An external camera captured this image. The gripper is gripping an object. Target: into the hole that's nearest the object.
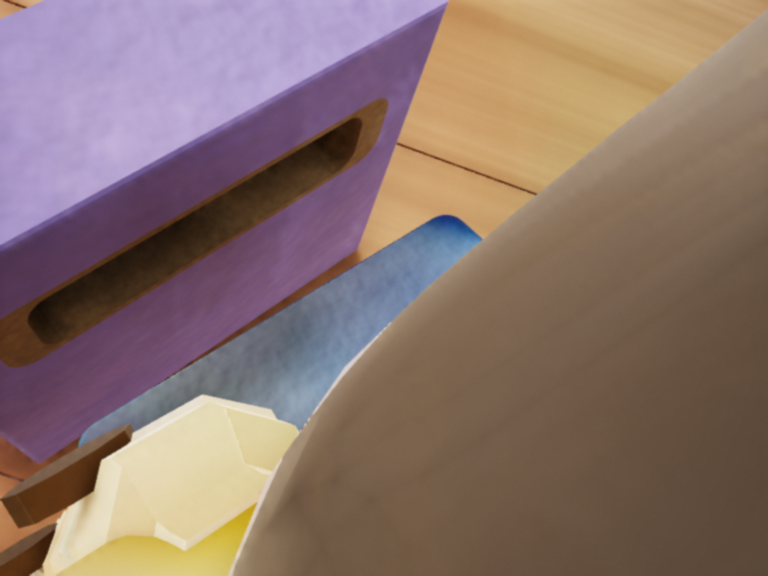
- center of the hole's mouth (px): [212, 226]
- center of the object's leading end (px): [281, 327]
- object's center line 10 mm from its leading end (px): [313, 365]
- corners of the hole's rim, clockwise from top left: [20, 313], [366, 110], [351, 163], [47, 351]
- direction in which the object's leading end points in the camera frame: [-0.62, -0.65, 0.43]
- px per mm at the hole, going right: 4.5
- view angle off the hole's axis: 68 degrees
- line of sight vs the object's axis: 62 degrees
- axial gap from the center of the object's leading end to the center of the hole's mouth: 34.1 mm
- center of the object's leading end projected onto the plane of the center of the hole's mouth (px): [172, 190]
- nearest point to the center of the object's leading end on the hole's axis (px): [305, 343]
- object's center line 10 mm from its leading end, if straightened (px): [315, 370]
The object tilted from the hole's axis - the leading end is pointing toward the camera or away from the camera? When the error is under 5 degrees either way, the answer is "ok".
away
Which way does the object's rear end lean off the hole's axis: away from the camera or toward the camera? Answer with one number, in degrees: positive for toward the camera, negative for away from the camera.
15
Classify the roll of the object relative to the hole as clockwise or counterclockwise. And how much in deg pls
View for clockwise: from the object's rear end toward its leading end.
clockwise, 1 degree
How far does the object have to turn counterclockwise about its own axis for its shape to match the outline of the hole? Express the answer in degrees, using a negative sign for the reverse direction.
1
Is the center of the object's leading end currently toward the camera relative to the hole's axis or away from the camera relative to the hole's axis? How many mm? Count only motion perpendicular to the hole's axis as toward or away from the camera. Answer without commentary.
toward, 25.6 mm
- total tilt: 15 degrees
